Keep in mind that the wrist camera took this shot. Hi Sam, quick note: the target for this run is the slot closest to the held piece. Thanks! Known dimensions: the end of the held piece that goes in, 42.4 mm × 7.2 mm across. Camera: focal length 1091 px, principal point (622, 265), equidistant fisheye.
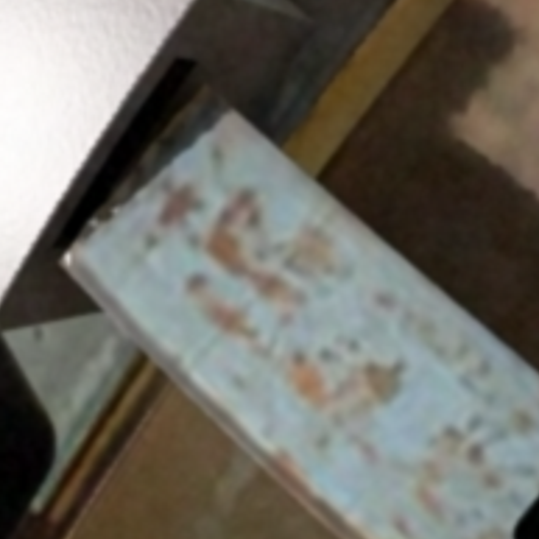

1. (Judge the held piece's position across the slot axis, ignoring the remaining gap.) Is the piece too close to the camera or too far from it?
Too far

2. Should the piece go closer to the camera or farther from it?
Closer

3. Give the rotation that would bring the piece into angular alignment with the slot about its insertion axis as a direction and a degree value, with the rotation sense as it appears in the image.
anticlockwise 14 deg

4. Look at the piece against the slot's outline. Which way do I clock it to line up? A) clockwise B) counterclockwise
B

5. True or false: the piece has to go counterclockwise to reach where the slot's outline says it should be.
True.

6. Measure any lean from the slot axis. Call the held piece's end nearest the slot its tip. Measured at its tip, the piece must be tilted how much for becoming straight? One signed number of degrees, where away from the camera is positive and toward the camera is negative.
-4°

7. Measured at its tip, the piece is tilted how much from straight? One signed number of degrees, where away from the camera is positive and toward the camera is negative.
+4°
